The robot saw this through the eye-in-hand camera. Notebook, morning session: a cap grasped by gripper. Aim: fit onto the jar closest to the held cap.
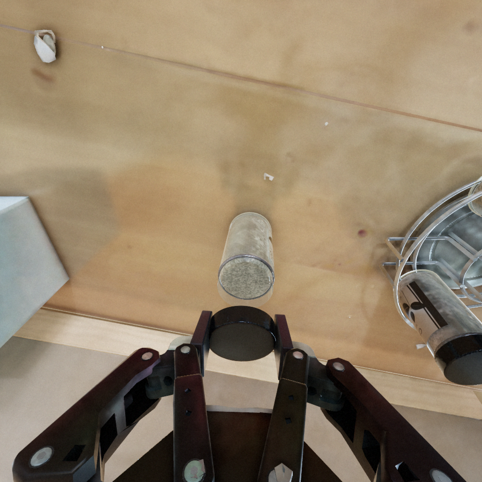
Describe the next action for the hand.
Tilt the cap's back end 3° left and 5° to the near side, pivoting on its leading end. Shift the cap 16 mm to the near side. Then slide it straight on.
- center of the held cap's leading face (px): [241, 326]
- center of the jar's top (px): [245, 288]
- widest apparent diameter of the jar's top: 56 px
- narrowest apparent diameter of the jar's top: 42 px
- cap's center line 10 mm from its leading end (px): [241, 340]
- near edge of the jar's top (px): [247, 266]
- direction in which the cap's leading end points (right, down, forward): [0.03, -0.59, 0.81]
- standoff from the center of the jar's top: 20 mm
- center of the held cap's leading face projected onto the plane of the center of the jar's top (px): [243, 304]
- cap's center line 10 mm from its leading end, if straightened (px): [240, 339]
